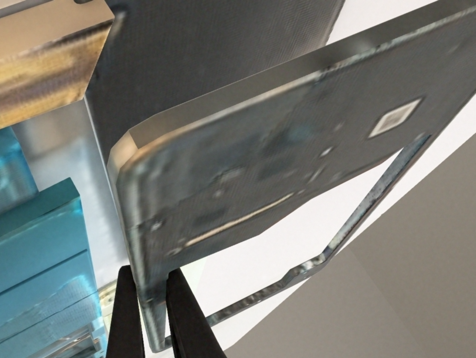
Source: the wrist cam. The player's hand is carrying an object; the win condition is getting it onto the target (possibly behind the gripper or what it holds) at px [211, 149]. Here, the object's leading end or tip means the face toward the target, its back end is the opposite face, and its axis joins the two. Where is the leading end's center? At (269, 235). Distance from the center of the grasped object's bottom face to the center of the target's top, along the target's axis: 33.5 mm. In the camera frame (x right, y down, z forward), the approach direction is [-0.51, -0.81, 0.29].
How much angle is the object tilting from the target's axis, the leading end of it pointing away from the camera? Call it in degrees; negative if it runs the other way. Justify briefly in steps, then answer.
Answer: If it were straight, the object would be seen about 80° from end-on
It's seen about 76° from end-on
Its back end leans 80 - 76 = 4° towards the camera, so its leading end points away from the camera
So: 4

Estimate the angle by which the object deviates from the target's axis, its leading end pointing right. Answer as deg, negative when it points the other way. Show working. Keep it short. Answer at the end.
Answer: Leading end at (269, 235)
10 mm back along its center line: (287, 264)
If it were straight, that would be at (289, 263)
The difference has a component of 1.8 px left
At about 3.51 px/mm, that's 1.8 / 3.51 = 0.5 mm
Its back end leans asin(0.5 / 10) = 3° that way, so its leading end points right
So: 3

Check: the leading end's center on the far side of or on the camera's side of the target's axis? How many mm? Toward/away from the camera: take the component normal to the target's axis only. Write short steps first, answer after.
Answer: Leading end at (269, 235), target at (211, 149)
Gap along the axis ≈ 33.5 mm
Pushed straight on, it lands at (210, 145)
Its miss has a component of 3.4 px towards the camera
Scale that way ≈ 1.19 px/mm
Offset = 3.4 / 1.19 = 2.9 mm
So: 2.9 mm to the camera's side

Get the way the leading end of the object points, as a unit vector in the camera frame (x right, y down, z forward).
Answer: [-0.45, -0.82, 0.35]
